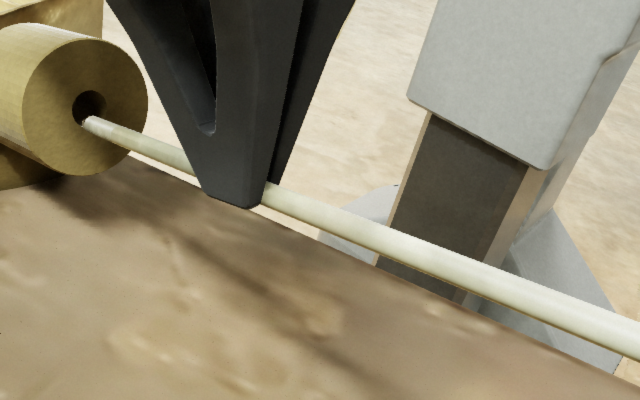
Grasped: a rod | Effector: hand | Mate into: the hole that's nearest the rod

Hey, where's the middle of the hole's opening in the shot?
(89, 109)

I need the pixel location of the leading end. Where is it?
(87, 122)

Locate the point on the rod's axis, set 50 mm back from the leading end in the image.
(202, 168)

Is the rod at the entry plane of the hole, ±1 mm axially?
No

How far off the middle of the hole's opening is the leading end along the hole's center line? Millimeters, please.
3.9 mm

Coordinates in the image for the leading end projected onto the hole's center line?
(97, 112)

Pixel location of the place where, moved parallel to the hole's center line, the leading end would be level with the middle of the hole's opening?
(79, 119)

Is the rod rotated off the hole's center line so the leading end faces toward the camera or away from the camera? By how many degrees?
Away, 3°

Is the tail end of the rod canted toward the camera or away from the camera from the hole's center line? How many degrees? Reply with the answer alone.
Toward, 3°

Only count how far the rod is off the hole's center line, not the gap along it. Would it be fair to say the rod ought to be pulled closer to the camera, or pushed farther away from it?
pushed

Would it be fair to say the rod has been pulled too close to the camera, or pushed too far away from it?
pulled
